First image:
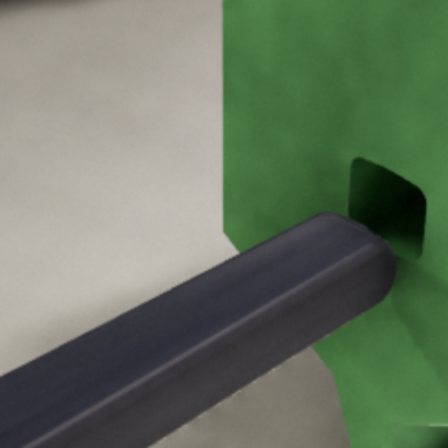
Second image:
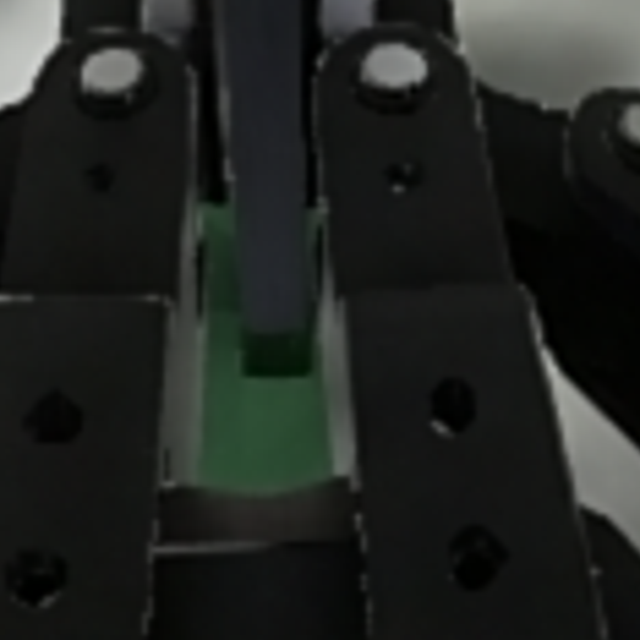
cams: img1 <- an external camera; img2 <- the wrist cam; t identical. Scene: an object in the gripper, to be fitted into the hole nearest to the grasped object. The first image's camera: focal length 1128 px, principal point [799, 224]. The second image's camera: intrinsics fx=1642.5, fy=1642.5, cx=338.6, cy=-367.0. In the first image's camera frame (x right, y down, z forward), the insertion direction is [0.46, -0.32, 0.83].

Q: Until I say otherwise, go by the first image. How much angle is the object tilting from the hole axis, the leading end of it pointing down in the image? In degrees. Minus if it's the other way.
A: -6.3
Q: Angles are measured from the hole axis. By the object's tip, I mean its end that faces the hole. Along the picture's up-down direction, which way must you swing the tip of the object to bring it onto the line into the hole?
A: Downward
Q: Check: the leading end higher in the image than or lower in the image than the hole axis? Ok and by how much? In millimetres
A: lower, 2.7 mm
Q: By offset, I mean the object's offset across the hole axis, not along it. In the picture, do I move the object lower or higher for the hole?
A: Move it higher in the picture.
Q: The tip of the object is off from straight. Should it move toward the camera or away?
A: away
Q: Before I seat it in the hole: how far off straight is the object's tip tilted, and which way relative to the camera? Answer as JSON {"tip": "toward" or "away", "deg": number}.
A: {"tip": "toward", "deg": 5.0}
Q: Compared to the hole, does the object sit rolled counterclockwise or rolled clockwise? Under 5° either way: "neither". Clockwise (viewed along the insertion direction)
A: neither
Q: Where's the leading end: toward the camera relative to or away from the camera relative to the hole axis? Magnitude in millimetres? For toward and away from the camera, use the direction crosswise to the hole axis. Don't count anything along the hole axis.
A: away, 2.2 mm
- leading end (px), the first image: [370, 245]
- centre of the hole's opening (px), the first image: [386, 210]
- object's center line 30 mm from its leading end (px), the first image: [78, 413]
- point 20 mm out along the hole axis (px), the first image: [206, 281]
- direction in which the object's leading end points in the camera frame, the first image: [0.49, -0.43, 0.76]
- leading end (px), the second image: [276, 312]
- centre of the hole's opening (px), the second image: [276, 343]
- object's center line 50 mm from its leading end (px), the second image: [267, 69]
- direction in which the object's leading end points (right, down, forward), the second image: [0.00, 0.81, 0.59]
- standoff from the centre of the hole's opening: 1.9 mm
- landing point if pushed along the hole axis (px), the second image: [276, 318]
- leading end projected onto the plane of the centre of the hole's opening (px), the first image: [384, 239]
